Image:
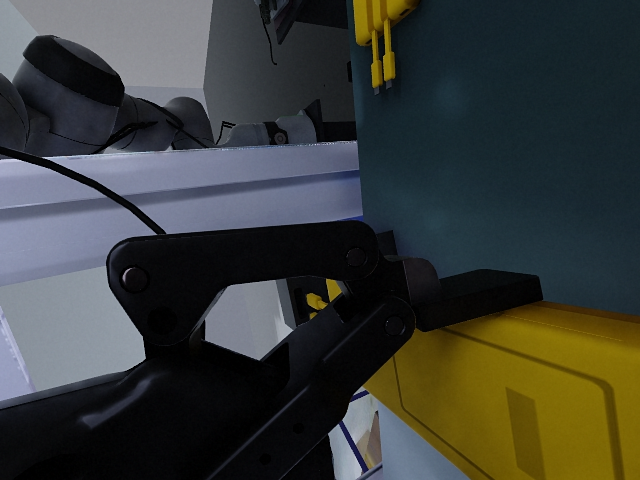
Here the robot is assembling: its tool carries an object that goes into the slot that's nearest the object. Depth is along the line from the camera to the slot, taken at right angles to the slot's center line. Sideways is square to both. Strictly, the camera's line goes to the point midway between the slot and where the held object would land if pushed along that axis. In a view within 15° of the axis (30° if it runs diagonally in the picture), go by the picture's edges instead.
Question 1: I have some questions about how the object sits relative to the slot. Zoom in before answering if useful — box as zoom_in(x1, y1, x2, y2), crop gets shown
zoom_in(260, 250, 360, 350)
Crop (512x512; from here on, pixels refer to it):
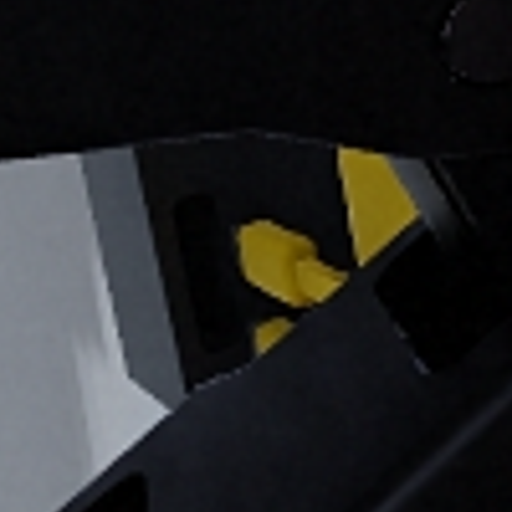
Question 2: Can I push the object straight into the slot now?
Not yet. Shift the object 3 mm nearer to the camera. Then slide it straight in.
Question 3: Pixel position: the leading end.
[248, 291]
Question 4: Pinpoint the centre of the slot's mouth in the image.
[207, 272]
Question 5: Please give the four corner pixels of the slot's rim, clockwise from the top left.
[169, 201], [211, 188], [244, 342], [203, 357]
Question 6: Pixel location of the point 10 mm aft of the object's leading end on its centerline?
[272, 304]
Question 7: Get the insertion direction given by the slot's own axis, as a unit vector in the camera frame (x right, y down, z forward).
[-0.41, 0.06, 0.91]
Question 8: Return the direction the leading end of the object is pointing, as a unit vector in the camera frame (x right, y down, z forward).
[-0.42, 0.03, 0.91]
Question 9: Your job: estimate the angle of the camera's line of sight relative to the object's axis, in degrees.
25
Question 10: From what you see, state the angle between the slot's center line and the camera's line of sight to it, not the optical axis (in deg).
22
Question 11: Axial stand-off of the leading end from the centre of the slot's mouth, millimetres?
12 mm
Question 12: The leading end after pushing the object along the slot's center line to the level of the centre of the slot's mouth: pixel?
[222, 279]
